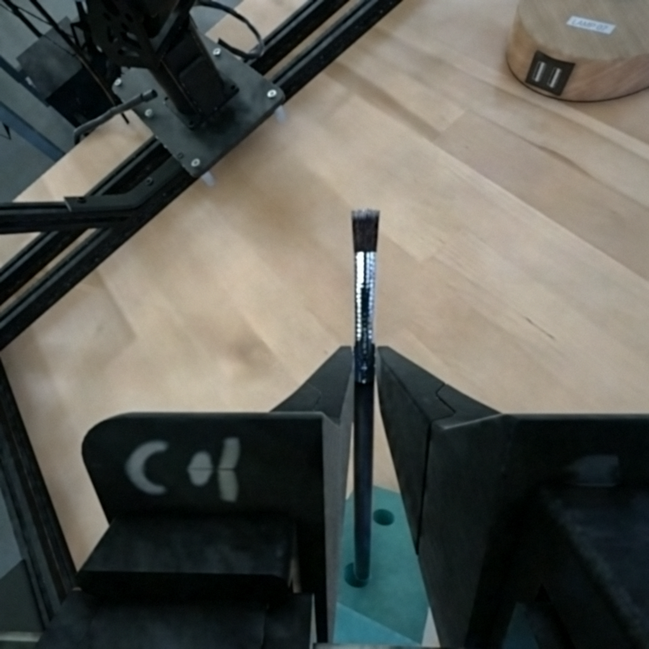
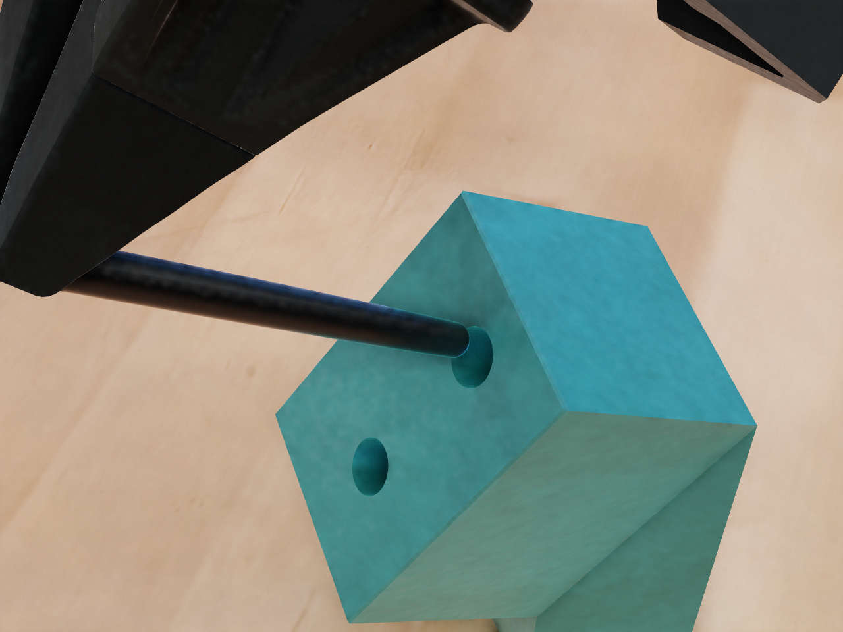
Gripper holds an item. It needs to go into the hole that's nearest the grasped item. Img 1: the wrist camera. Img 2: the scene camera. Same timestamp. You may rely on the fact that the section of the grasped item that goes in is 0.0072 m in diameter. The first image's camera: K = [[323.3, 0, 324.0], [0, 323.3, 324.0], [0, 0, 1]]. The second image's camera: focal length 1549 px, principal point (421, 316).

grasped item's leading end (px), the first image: (362, 574)
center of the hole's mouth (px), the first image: (356, 574)
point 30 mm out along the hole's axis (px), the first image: (357, 507)
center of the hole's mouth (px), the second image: (471, 357)
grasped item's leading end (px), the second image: (461, 341)
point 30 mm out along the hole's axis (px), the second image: (337, 343)
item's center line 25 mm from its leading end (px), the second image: (354, 321)
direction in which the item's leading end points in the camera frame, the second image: [0.74, 0.15, 0.65]
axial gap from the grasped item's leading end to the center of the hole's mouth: 2.0 mm
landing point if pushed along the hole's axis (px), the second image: (469, 342)
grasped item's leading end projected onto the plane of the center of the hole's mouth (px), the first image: (362, 579)
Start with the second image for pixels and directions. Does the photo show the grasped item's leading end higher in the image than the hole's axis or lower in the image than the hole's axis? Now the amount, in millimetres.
2.6 mm higher
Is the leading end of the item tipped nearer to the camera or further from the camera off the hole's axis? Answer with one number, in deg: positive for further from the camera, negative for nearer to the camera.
2
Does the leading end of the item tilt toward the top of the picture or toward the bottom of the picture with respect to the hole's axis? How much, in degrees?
3° down
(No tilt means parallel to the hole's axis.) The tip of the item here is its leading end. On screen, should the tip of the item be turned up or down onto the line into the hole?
up
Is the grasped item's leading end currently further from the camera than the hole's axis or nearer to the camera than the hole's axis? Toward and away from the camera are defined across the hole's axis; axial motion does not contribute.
further
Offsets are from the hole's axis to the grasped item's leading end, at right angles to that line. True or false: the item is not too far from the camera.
False
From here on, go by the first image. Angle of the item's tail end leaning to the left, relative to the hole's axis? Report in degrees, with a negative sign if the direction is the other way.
0
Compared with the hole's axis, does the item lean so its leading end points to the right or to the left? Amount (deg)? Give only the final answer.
0°
